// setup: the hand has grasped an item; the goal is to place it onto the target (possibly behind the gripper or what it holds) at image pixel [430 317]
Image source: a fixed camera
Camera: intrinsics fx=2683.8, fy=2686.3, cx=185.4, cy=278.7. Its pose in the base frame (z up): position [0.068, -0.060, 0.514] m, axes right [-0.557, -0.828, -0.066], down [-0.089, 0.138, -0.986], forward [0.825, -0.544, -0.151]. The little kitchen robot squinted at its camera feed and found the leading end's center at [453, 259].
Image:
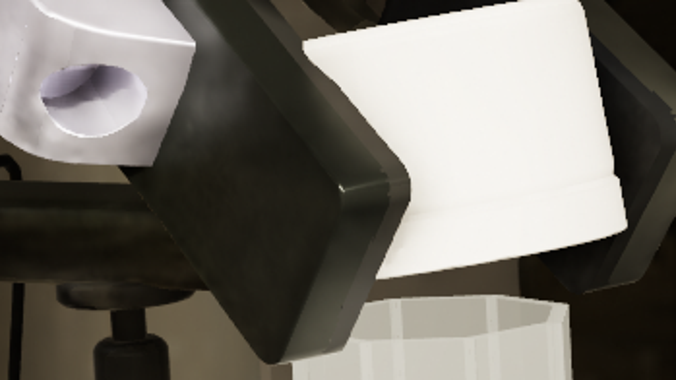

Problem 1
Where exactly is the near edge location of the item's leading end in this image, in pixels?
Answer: [452, 269]
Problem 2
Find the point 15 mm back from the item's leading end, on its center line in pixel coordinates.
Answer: [425, 95]
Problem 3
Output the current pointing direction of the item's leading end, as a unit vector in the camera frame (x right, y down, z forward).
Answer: [0.17, 0.98, 0.04]
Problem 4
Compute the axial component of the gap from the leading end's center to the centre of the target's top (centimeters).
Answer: 0.56
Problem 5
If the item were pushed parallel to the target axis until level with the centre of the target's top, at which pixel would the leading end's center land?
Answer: [456, 320]
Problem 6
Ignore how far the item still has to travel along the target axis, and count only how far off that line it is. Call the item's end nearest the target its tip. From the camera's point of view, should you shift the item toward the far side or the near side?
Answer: The far side
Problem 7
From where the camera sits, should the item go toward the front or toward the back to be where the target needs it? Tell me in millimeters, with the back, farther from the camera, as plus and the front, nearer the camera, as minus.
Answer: +2.5 mm
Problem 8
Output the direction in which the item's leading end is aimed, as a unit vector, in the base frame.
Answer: [-0.15, -0.03, -0.99]
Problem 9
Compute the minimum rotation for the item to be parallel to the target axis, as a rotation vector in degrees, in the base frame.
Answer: [2, -9, 0]
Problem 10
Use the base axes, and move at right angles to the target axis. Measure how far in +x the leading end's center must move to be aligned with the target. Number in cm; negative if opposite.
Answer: 0.34
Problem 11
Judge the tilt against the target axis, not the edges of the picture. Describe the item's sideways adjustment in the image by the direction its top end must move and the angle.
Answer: Right, 6.7°
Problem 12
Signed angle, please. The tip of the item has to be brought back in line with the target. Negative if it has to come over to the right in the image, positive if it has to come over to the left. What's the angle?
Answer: 6.7°
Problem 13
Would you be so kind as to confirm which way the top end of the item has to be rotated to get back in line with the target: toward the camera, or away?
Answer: Toward
